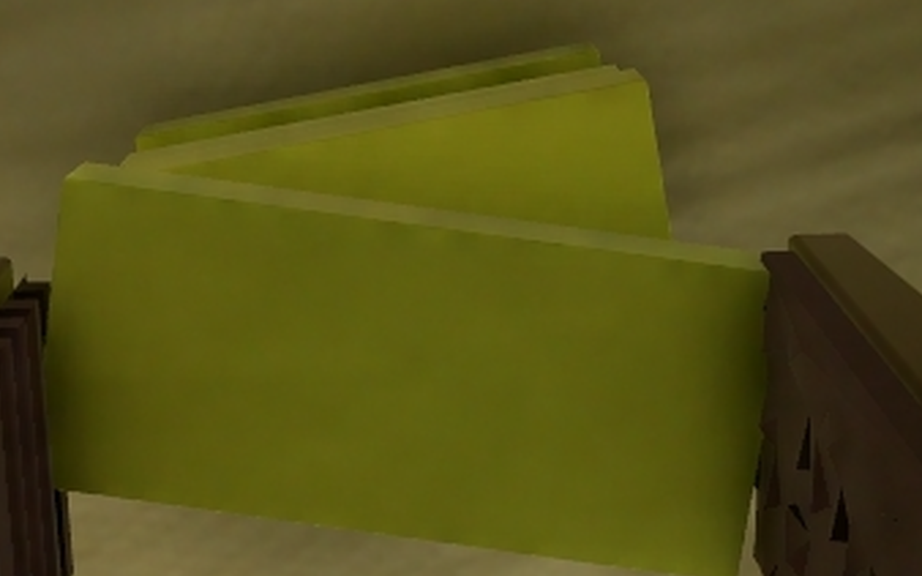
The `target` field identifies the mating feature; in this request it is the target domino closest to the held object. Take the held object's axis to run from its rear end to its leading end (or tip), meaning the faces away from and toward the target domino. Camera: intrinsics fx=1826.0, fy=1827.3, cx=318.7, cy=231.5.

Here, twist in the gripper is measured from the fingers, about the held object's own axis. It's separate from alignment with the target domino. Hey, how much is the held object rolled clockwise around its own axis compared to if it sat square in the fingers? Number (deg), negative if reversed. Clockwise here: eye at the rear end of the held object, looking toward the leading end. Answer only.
9

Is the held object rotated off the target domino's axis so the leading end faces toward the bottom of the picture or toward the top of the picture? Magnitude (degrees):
2 degrees down

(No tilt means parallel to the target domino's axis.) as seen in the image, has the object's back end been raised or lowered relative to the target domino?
it's been raised.

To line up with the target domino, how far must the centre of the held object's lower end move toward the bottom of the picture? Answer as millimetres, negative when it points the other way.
0.4

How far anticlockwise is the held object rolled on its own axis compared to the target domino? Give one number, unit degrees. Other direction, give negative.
-18

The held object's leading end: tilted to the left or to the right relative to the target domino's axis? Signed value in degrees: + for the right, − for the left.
1
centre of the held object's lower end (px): (403, 354)
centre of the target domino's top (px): (399, 245)
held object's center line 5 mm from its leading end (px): (403, 374)
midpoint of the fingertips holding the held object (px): (400, 414)
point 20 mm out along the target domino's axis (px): (400, 307)
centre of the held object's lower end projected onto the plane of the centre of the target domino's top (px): (401, 240)
